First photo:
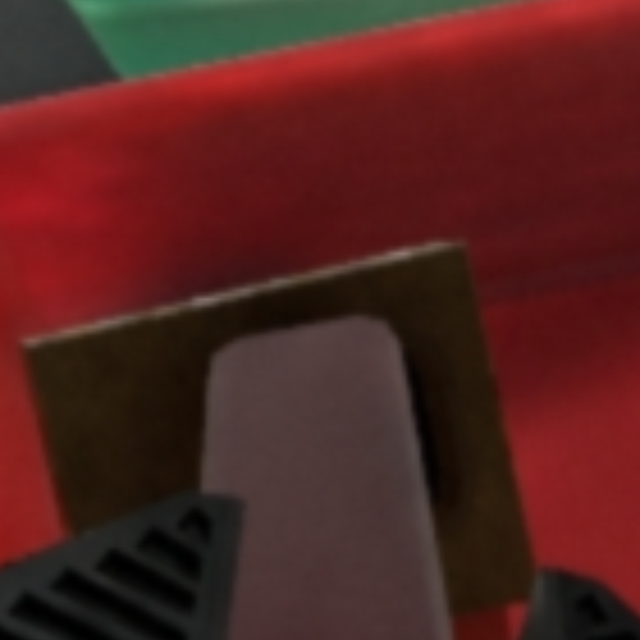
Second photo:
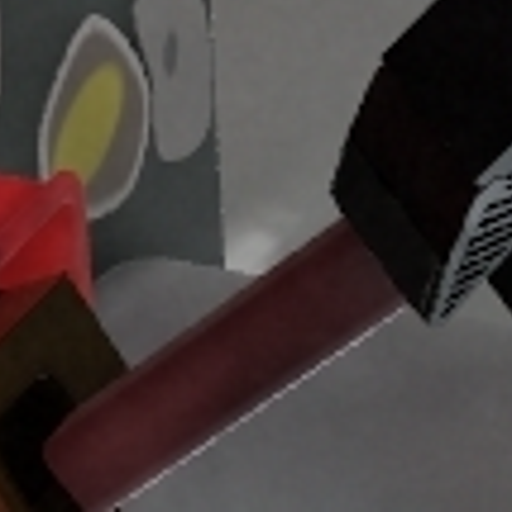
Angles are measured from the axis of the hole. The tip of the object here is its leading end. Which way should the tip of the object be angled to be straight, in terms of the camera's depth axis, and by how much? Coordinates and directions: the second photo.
Away from the camera, 5°
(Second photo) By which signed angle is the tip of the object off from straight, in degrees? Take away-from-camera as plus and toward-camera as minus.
-5°
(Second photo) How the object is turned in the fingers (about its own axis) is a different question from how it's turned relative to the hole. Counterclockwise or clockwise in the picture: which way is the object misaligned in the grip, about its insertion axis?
counterclockwise
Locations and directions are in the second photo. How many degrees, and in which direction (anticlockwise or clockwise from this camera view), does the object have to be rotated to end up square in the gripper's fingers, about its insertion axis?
24°, clockwise
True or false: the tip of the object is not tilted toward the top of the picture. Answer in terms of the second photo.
True
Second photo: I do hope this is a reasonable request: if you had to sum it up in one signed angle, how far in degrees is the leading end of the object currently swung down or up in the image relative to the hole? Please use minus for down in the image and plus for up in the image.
-15°
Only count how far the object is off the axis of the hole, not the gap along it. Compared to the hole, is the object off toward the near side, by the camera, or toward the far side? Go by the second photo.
Toward the far side, 4.8 mm.
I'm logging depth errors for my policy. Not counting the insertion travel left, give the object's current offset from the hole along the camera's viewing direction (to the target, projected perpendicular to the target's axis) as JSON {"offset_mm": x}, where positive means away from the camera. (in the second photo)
{"offset_mm": 4.8}
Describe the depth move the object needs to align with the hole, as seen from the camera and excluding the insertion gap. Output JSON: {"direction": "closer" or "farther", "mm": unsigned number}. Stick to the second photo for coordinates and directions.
{"direction": "closer", "mm": 4.8}
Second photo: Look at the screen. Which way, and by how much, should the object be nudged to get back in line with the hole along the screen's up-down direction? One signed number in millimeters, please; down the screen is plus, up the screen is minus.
-4.7 mm
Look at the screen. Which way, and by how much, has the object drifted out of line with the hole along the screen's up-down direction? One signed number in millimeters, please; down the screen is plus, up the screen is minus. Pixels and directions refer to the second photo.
+4.7 mm
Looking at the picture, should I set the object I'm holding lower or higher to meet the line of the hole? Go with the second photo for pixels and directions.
higher
